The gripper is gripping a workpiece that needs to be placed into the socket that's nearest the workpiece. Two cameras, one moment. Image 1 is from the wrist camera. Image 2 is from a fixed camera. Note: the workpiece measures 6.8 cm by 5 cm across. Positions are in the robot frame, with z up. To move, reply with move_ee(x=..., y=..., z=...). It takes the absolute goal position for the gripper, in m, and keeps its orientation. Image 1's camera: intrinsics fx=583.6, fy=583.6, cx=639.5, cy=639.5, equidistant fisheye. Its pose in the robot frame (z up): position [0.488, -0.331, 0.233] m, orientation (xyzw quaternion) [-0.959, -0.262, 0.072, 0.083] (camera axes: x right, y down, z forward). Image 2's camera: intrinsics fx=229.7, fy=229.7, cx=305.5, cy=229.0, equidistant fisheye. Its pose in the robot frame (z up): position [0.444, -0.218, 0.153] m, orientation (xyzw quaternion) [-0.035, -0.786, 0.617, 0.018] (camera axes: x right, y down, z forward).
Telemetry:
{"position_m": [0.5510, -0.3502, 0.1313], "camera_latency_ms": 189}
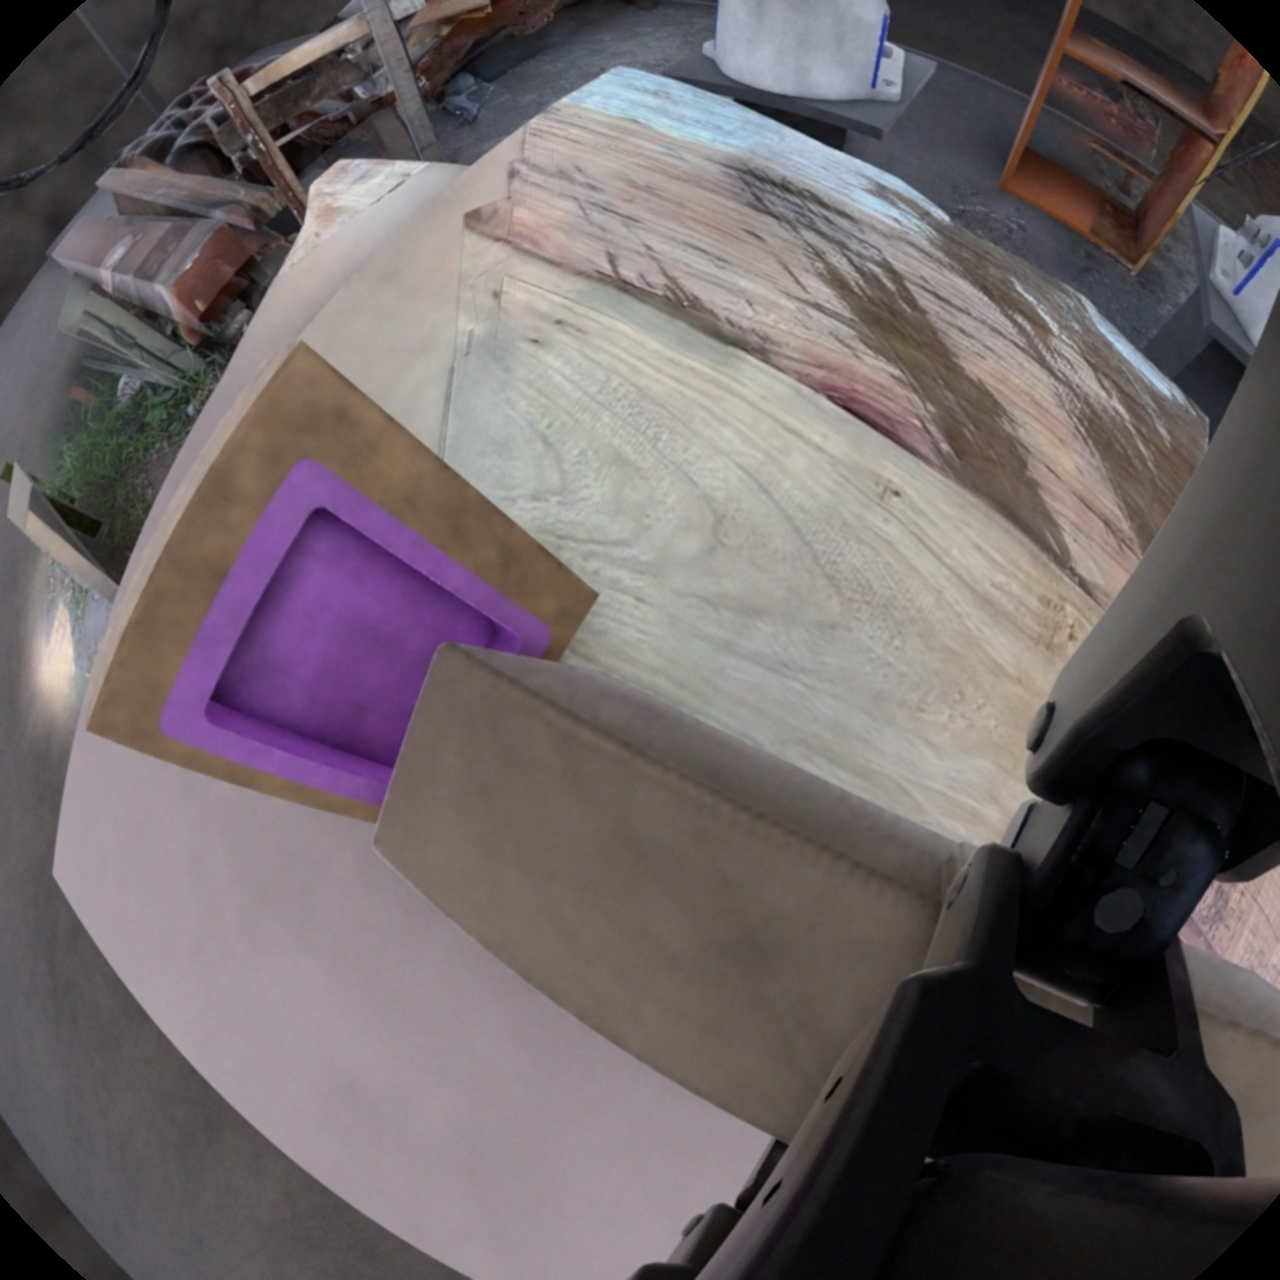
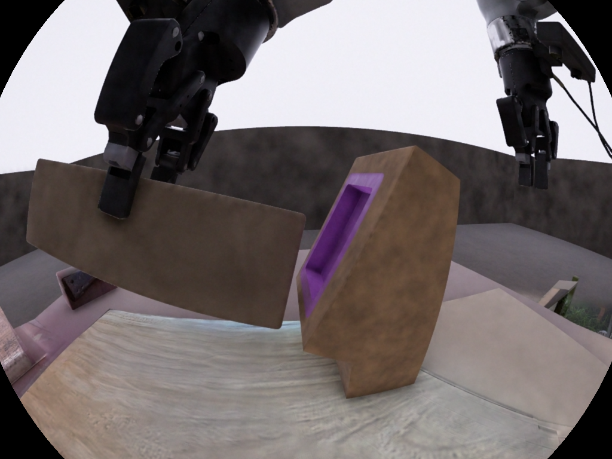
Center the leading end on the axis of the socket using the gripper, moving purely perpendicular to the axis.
move_ee(x=0.5373, y=-0.3492, z=0.1585)
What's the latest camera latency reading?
189 ms
